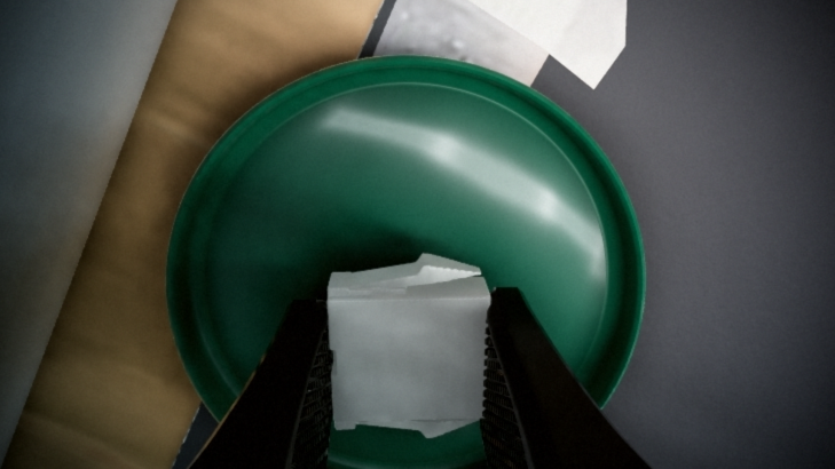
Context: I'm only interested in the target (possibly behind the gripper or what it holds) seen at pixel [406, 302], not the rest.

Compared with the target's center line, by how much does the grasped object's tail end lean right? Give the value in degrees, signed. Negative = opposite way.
0

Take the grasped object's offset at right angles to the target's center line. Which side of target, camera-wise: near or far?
Far.

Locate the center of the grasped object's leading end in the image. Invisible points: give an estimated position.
[409, 336]

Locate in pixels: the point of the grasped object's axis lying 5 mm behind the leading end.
[409, 349]

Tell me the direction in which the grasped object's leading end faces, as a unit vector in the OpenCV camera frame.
[-0.02, -0.27, 0.96]

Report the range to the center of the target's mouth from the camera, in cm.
12.8 cm

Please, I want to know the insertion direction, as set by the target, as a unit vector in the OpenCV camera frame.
[-0.02, -0.26, 0.97]

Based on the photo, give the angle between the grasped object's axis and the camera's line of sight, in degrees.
25°

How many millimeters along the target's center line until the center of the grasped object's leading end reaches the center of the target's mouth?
6.0 mm

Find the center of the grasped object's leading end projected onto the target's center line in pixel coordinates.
[407, 315]

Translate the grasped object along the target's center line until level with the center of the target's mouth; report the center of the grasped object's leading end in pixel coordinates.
[408, 323]

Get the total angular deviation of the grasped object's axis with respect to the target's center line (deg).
0°
